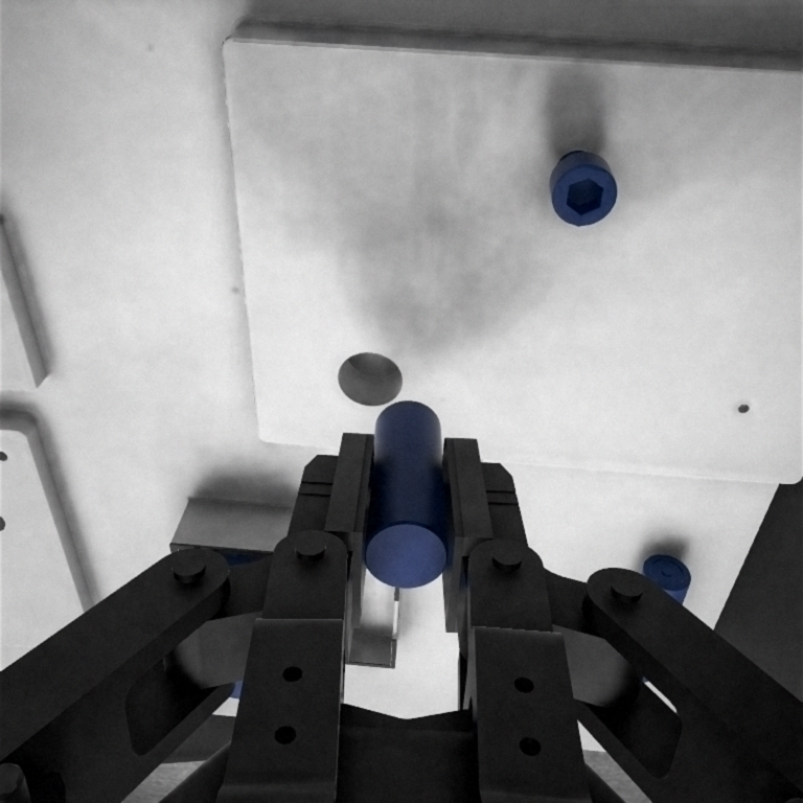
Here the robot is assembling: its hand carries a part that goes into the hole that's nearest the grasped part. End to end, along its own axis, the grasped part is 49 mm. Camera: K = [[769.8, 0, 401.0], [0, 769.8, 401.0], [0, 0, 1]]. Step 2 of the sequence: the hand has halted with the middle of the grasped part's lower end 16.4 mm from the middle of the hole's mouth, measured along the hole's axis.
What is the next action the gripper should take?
Swing the part's back end 2 degrees to the left and 10 degrees away from the viewer, pivoting on its leading end. Shift the part 11.3 mm to the left and 1.1 mm toward the viewer. Then push it straight in.
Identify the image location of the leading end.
(408, 428)
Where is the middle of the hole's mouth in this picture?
(370, 380)
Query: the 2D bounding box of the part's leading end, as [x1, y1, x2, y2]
[375, 399, 440, 456]
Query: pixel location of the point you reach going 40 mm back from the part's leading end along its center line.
(406, 528)
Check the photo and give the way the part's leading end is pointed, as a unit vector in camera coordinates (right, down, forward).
[0.01, -0.46, 0.89]
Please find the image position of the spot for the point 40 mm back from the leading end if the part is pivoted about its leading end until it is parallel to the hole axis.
(393, 551)
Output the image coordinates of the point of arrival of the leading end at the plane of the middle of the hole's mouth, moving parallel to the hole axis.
(412, 389)
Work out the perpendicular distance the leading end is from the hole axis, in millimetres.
11.4 mm
